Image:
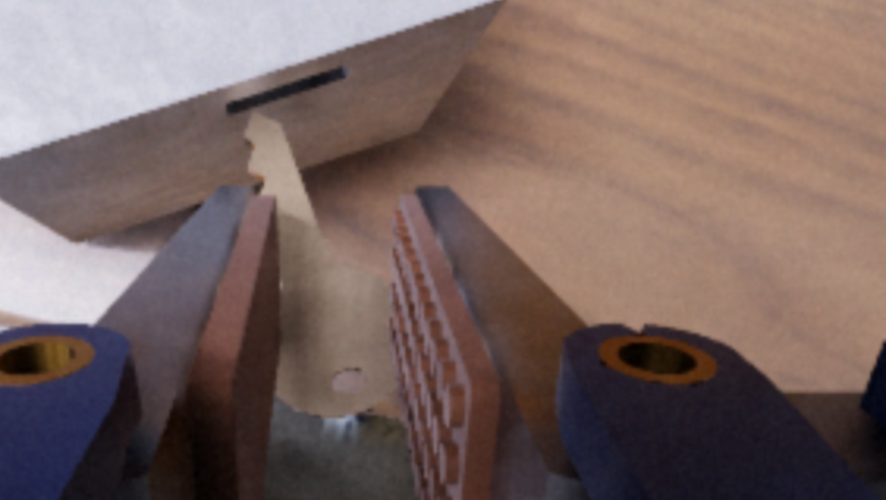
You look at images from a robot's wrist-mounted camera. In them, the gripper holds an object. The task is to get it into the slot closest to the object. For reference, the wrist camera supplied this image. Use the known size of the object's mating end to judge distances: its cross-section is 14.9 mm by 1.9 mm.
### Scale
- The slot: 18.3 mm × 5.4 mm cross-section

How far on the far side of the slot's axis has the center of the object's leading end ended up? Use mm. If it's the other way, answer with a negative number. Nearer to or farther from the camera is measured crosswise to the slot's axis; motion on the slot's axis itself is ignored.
-0.1
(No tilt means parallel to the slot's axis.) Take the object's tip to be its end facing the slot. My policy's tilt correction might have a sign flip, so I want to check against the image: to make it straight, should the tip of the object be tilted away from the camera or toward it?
The tip should be tilted toward the camera.
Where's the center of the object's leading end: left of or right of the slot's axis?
left
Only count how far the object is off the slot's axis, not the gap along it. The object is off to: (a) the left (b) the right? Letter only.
a
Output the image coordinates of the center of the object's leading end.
[255, 113]
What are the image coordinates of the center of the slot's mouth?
[287, 90]
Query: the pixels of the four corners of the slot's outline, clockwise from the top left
[225, 103], [350, 63], [346, 77], [227, 115]
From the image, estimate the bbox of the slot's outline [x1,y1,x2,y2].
[225, 63, 350, 115]
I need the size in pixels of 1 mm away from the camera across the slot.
2.2
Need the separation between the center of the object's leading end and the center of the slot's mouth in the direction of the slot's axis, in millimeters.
1.5 mm
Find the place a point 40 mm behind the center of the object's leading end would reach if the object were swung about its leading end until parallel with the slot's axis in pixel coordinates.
[346, 377]
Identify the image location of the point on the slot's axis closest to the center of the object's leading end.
[291, 100]
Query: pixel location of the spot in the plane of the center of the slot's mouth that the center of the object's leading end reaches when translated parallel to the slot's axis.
[251, 103]
